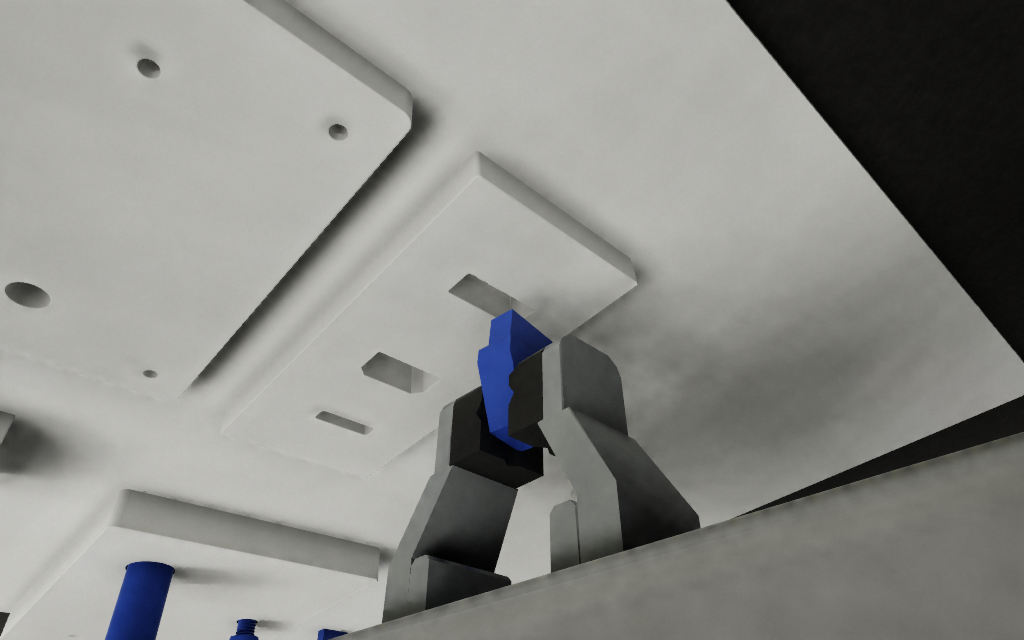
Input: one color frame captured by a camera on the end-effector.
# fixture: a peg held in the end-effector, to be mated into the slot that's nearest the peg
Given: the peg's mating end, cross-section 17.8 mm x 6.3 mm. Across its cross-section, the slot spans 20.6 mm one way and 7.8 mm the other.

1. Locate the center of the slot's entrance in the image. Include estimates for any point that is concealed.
(492, 301)

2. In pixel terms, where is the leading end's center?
(527, 335)

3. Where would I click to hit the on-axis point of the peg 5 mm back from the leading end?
(526, 352)

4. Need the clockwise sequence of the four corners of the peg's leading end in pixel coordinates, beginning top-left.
(490, 320), (512, 308), (562, 349), (541, 359)

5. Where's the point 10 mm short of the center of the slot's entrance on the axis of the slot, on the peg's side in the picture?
(494, 333)

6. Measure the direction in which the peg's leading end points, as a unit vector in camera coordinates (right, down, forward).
[0.06, -0.76, 0.65]

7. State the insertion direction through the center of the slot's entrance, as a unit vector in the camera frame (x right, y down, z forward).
[-0.08, -0.75, 0.65]

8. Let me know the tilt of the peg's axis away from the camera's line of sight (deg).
51°

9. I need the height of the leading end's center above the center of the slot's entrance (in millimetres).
10.6 mm

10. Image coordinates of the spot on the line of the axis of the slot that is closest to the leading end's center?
(495, 335)

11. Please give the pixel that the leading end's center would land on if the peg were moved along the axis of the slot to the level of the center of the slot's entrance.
(523, 301)

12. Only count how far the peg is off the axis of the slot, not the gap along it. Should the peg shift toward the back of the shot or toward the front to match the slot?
Toward the front

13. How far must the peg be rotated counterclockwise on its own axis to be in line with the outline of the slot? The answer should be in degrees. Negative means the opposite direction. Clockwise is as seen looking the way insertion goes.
7

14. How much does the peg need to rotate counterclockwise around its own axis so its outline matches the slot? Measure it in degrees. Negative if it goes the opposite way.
7

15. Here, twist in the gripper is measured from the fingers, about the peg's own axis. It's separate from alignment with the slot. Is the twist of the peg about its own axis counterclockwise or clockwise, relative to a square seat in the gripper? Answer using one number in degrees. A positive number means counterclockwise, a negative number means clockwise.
-6

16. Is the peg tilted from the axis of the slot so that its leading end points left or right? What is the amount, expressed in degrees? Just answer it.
Right, 8°
